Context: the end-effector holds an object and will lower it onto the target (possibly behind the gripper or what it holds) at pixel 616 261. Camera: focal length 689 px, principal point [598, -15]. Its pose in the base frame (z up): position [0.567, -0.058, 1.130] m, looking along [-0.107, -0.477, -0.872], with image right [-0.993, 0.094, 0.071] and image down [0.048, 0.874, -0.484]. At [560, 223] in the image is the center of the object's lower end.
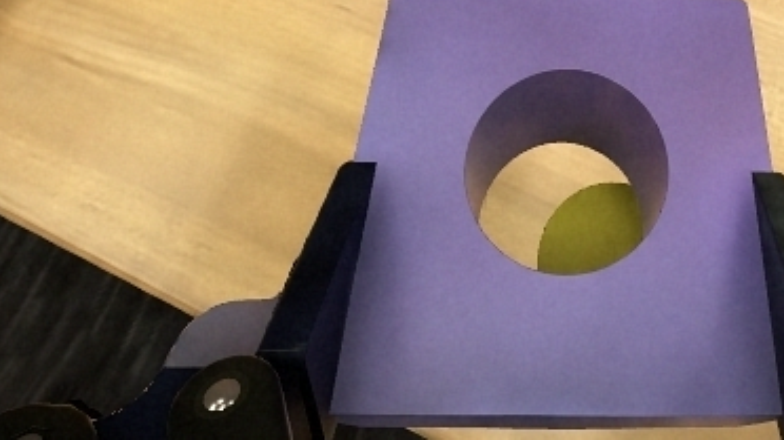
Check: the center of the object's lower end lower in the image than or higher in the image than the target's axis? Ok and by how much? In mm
higher, 5.9 mm
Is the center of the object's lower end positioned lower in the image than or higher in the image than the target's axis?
higher
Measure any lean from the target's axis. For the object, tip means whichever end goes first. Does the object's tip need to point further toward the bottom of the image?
No
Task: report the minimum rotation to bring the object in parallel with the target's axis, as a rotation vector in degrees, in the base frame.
[-5, 1, 0]
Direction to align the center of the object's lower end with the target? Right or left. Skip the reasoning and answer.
right
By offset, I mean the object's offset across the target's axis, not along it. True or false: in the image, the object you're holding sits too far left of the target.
True
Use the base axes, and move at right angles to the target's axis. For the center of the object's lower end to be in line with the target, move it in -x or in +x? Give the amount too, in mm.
-x, 13.4 mm
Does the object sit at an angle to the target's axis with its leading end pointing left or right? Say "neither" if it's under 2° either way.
neither
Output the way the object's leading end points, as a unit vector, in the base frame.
[0.02, 0.09, -1.00]
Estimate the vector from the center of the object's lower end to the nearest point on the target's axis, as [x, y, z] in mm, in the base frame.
[-13.4, 7.2, 0.0]
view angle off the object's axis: 15°
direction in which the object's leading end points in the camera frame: [-0.08, 0.56, 0.82]
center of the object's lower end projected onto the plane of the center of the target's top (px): [559, 235]
